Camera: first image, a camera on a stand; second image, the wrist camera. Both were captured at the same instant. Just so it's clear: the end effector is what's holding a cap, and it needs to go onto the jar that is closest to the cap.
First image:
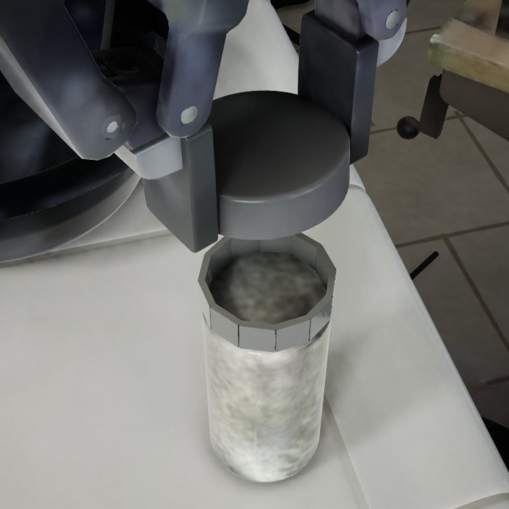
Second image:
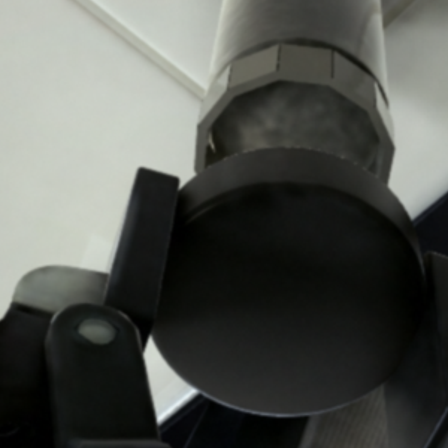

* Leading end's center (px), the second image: [284, 265]
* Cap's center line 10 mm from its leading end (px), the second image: [284, 299]
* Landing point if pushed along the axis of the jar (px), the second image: [290, 152]
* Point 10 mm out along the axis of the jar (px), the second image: [291, 189]
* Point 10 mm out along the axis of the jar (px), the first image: [267, 250]
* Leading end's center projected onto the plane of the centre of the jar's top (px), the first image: [260, 272]
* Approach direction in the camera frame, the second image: [0.06, -0.60, 0.80]
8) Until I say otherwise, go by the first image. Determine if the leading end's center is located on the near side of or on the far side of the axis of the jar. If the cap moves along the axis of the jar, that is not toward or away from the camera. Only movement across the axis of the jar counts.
Far side
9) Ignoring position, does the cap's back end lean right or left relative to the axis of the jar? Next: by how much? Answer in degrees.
Left, 3 degrees
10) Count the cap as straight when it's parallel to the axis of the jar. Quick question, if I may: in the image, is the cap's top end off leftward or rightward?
It is off 3° leftward.
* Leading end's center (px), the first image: [261, 180]
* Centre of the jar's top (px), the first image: [267, 274]
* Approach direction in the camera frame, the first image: [0.00, 0.67, 0.74]
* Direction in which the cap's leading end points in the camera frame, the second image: [0.03, -0.53, 0.85]
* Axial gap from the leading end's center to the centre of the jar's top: 36 mm
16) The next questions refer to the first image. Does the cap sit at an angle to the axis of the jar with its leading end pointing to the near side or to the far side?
Near side
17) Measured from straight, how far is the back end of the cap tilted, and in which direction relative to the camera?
4°, away from the camera
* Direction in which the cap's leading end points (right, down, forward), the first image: [0.06, 0.72, 0.69]
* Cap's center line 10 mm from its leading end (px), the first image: [259, 150]
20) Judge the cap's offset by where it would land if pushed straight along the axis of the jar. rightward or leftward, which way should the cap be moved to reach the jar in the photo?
rightward
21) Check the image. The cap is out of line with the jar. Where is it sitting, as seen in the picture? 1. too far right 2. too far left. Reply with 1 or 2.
2
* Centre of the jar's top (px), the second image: [293, 160]
